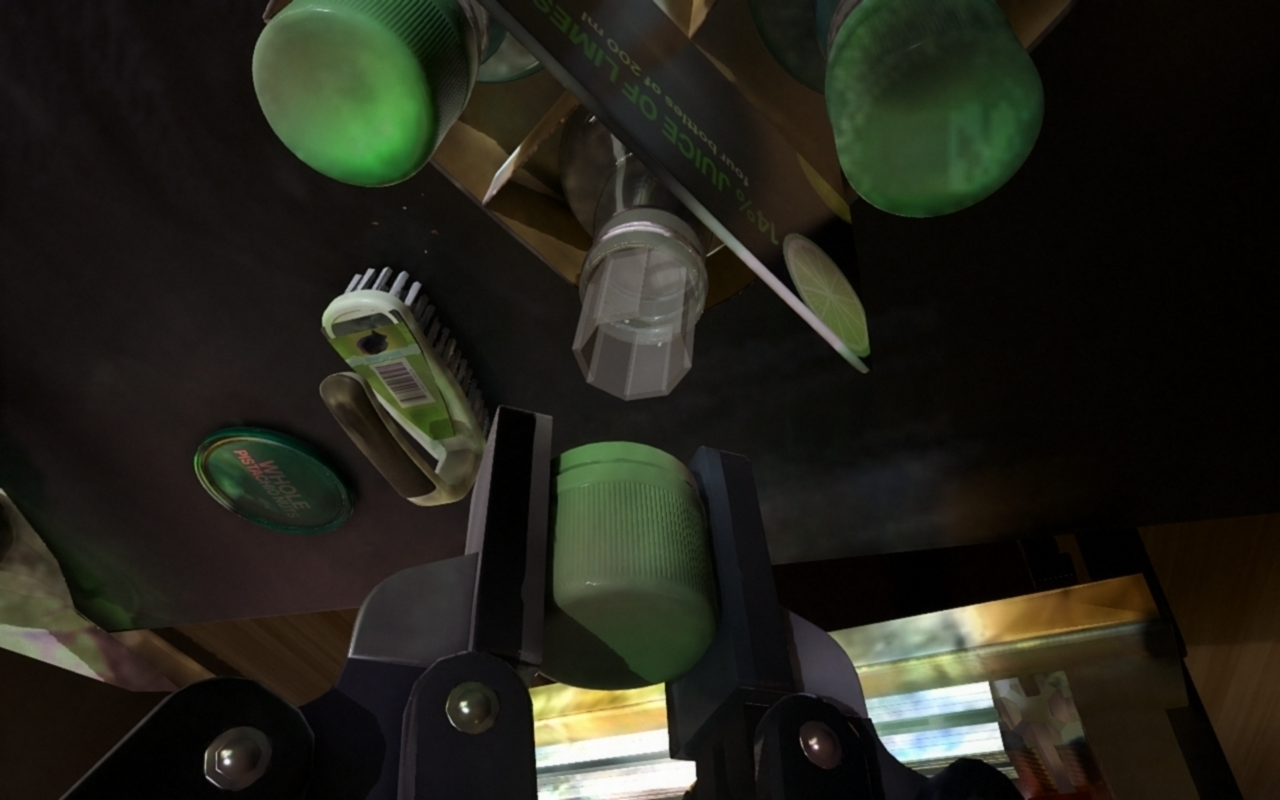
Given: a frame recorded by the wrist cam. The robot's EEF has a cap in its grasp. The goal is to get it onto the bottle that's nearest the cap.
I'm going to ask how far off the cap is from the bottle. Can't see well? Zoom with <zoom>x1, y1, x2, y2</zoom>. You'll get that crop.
<zoom>390, 210, 900, 720</zoom>
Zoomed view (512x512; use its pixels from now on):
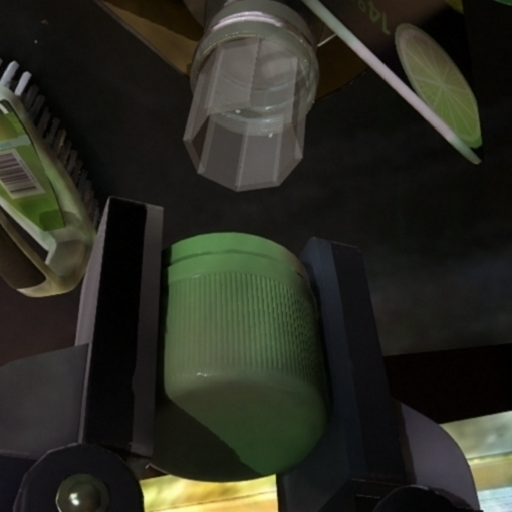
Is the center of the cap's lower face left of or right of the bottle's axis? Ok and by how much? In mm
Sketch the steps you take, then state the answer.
Leading end at (223, 292), bottle at (242, 148)
Gap along the axis ≈ 31.3 mm
Pushed straight on, it lands at (245, 149)
Its miss has a component of 3.3 px right
Scale that way ≈ 5.83 px/mm
Offset = 3.3 / 5.83 = 0.6 mm
=> right, 0.6 mm
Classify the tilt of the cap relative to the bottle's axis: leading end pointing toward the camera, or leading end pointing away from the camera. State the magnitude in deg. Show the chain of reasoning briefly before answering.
If it were straight, the cap would be seen about 52° from end-on
It's seen about 50° from end-on
Its rear end leans 52 - 50 = 2° toward the camera, so its leading end points away from the camera
=> away, 2°
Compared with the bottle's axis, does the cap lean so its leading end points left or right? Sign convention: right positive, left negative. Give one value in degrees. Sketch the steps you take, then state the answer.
Leading end at (223, 292)
20 mm back along its center line: (229, 416)
If it were straight, that would be at (203, 418)
The difference has a component of 25.0 px right
At about 8.03 px/mm, that's 25.0 / 8.03 = 3.1 mm
Its rear end leans asin(3.1 / 20) = 9° that way, so its leading end points left
=> -9
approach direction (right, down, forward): [0.10, -0.69, 0.72]
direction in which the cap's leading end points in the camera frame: [-0.06, -0.67, 0.74]
